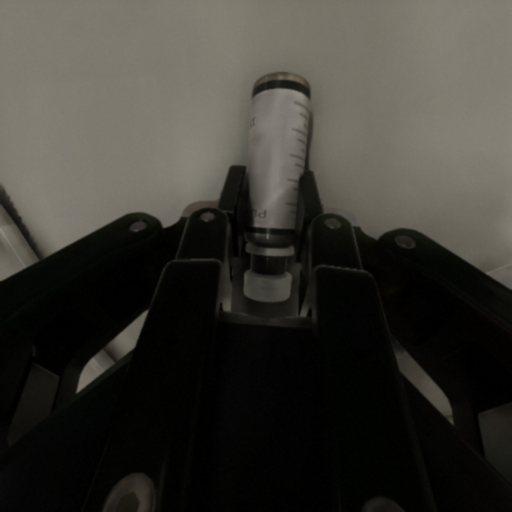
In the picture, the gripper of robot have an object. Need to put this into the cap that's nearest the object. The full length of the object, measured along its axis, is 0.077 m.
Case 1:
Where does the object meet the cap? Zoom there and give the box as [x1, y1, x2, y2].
[200, 140, 360, 300]
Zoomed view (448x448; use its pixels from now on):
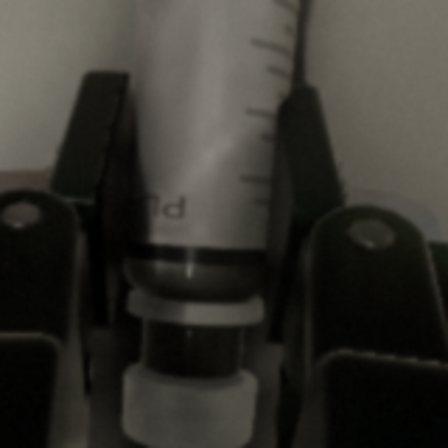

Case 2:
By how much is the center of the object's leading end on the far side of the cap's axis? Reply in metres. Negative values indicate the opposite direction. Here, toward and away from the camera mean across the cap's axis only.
0.0000
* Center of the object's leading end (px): (190, 367)
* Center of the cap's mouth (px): (190, 374)
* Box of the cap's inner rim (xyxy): [137, 362, 245, 388]
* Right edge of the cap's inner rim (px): (245, 378)
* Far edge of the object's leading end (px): (191, 357)
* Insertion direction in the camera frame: [-0.07, 0.98, 0.16]
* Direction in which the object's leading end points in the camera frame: [-0.06, 0.98, 0.17]
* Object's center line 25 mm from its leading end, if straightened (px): (202, 215)
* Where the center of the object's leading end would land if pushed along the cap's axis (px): (190, 374)
